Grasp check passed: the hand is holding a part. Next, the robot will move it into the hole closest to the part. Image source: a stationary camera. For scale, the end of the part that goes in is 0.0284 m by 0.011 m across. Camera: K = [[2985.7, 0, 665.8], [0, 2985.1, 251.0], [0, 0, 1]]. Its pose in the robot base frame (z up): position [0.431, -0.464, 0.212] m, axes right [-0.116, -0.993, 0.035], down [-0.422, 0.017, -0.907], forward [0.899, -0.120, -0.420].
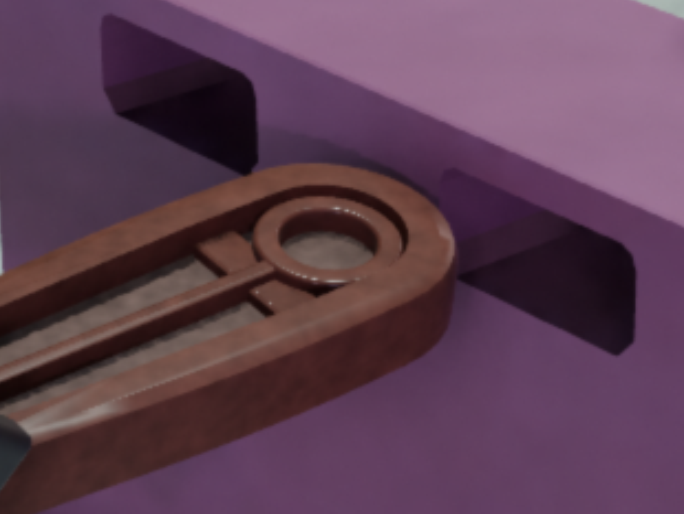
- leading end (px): (425, 229)
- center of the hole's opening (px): (534, 260)
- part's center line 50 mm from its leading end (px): (40, 386)
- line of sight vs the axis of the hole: 51.3°
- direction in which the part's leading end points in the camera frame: [0.71, -0.32, 0.63]
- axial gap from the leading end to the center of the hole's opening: 0.003 m
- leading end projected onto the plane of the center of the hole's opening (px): (444, 222)
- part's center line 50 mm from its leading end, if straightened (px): (43, 368)

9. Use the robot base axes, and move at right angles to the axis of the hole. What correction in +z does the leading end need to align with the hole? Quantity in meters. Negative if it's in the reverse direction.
0.000

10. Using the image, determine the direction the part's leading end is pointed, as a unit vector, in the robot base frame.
[0.62, -0.79, 0.05]

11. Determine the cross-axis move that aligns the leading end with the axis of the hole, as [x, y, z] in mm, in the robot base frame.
[-11.2, -9.0, 0.4]

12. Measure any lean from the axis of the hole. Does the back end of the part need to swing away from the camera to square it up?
No

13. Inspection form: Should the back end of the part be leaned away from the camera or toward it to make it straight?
The back end should be leaned 2.1° toward the camera.

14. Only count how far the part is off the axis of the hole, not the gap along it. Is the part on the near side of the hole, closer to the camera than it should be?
No

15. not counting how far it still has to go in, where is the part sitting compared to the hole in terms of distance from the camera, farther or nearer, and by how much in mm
farther, 12 mm

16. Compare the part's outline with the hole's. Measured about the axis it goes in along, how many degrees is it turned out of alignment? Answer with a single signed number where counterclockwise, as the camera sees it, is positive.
-12.4 degrees
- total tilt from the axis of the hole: 2.8°
